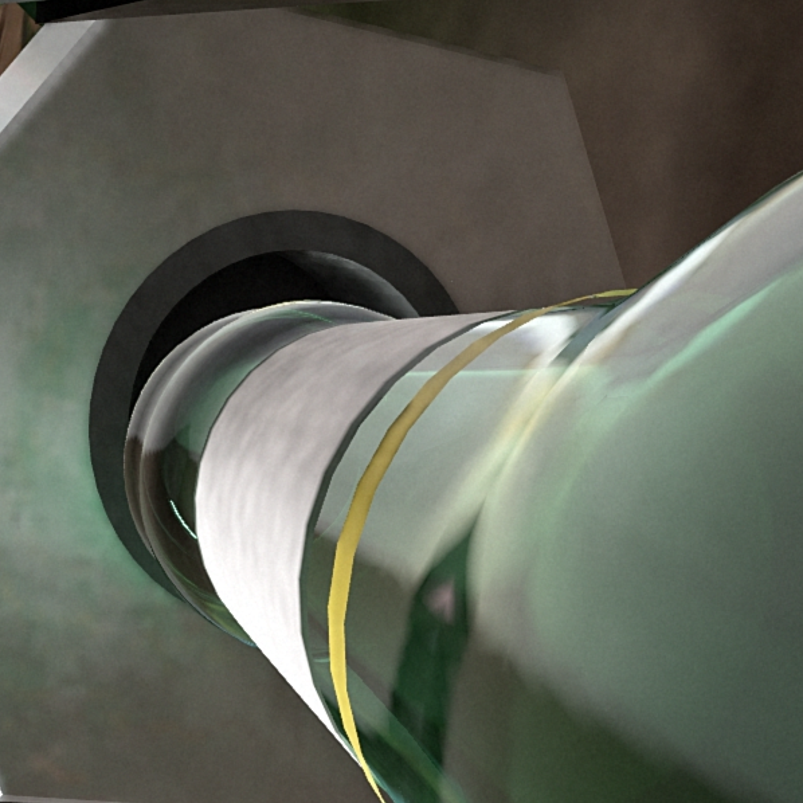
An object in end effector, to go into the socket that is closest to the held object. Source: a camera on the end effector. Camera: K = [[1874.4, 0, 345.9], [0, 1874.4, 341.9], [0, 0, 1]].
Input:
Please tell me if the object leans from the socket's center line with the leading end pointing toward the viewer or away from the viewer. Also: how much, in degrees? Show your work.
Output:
Leading end at (261, 455)
50 mm back along its center line: (517, 560)
If it were straight, that would be at (521, 559)
The difference has a component of 3.4 px toward the viewer
At about 13.56 px/mm, that's 3.4 / 13.56 = 0.3 mm
Its rear end leans asin(0.3 / 50) = 0° that way
Answer: 0 degrees
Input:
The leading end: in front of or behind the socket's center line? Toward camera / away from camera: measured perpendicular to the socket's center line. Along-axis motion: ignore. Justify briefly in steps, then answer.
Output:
Leading end at (261, 455), socket at (293, 420)
Gap along the axis ≈ 0.7 mm
Pushed straight in, it lands at (258, 454)
Its miss has a component of 21.3 px toward the viewer
Scale that way ≈ 10.37 px/mm
Offset = 21.3 / 10.37 = 2.1 mm
Answer: in front
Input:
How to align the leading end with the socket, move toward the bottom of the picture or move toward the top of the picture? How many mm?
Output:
up, 4.0 mm
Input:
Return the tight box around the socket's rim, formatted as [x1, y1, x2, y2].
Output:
[128, 249, 448, 588]
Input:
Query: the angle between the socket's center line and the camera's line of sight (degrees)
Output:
22 degrees
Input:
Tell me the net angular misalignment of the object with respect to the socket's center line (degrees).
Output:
0 degrees
